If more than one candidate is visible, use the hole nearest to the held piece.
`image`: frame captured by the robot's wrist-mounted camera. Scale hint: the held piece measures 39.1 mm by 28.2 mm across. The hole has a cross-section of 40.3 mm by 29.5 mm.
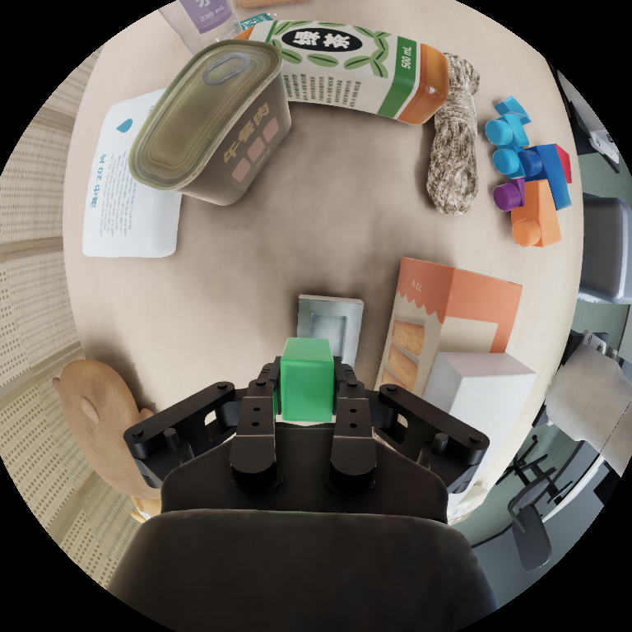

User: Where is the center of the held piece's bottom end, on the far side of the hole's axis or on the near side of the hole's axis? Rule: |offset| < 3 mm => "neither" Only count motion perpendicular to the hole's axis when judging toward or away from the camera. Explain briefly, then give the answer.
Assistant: Leading end at (308, 364), hole at (327, 338)
Gap along the axis ≈ 31.3 mm
Pushed straight in, it lands at (309, 345)
Its miss has a component of 6.3 px to the far side
Scale that way ≈ 1.15 px/mm
Offset = 6.3 / 1.15 = 5.5 mm
Answer: far side
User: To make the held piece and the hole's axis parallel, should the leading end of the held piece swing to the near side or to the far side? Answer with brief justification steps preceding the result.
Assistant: If it were straight, the held piece would be seen about 29° from end-on
It's seen about 24° from end-on
Its back end leans 29 - 24 = 5° to the near side, so its leading end points to the far side
Answer: near side
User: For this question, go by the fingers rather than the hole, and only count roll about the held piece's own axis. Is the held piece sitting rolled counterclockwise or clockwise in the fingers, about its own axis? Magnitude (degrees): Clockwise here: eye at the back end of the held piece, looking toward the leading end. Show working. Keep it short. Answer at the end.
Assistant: Across its leading end, its midline runs from (287, 363) to (328, 364)
Square in the fingers, that would run from (287, 364) to (328, 364)
So it's rolled about 1° clockwise
Answer: clockwise, 1°
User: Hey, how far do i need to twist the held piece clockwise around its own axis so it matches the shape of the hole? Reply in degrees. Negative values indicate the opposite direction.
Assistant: 3
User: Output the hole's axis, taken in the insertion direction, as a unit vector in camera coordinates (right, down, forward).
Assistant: [-0.01, -0.30, 0.95]
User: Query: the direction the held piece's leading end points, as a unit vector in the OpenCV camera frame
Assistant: [-0.02, -0.21, 0.98]
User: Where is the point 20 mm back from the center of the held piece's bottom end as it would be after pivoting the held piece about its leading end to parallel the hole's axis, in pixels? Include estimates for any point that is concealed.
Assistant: (307, 380)
